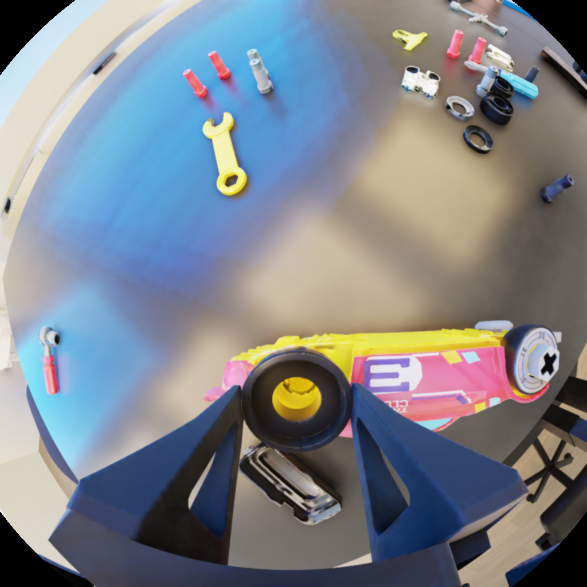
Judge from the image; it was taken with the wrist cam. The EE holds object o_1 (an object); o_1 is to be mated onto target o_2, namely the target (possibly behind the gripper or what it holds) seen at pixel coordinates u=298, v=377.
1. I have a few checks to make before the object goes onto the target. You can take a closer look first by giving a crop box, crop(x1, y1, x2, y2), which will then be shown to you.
crop(220, 310, 360, 450)
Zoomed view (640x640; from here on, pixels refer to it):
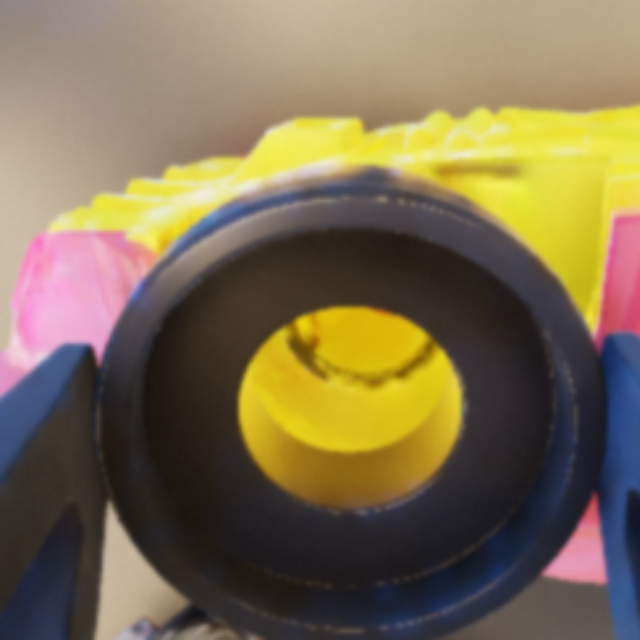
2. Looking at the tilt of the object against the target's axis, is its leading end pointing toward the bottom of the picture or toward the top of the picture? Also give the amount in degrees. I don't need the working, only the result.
up, 1 degree
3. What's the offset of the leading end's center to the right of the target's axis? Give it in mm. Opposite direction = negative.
0
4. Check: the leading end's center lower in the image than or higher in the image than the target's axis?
lower
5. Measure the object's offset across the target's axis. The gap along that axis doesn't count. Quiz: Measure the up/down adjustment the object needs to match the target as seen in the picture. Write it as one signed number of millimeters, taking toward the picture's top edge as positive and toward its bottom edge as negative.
+5 mm
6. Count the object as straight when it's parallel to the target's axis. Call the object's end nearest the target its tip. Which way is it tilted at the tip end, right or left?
left
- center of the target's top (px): [360, 308]
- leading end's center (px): [349, 361]
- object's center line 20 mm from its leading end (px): [350, 430]
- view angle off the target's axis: 18 degrees
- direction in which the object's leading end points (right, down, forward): [0.01, 0.05, 1.00]
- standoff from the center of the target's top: 5 mm
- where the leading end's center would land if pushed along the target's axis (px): [357, 349]
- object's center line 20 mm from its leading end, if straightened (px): [308, 424]
